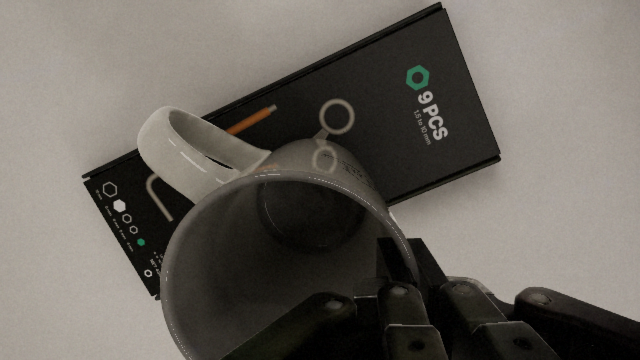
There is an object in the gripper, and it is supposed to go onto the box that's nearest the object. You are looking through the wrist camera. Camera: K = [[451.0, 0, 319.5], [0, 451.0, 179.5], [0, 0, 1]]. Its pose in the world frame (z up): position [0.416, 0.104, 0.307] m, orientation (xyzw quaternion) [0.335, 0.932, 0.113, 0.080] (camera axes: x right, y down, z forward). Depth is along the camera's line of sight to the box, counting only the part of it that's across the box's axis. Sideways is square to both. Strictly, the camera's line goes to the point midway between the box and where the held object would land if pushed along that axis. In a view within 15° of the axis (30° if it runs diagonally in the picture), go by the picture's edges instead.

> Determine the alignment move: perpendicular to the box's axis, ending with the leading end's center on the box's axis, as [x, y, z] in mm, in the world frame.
[5.6, -23.3, 0.0]
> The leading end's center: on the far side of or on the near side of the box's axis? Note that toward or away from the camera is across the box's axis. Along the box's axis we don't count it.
far side
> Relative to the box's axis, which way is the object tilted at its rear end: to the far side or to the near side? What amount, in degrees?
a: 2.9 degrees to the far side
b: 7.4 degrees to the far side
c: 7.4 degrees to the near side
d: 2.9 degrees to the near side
d
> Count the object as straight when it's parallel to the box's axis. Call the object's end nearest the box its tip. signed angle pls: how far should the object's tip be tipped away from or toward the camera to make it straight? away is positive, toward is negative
-2.9°
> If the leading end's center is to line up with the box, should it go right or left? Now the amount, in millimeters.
left, 23 mm
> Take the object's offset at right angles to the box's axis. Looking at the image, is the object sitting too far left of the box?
No
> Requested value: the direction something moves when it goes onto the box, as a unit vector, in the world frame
[0.00, 0.00, -1.00]
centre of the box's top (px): (282, 169)
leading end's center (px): (312, 196)
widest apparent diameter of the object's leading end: 118 px
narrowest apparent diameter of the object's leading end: 113 px
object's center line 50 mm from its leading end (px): (306, 223)
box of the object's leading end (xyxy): [254, 138, 371, 251]
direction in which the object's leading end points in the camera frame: [0.04, -0.22, 0.97]
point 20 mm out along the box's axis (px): (276, 177)
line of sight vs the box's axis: 16.6 degrees
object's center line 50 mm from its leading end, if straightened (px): (303, 227)
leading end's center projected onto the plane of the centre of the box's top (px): (313, 192)
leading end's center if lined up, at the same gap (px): (279, 173)
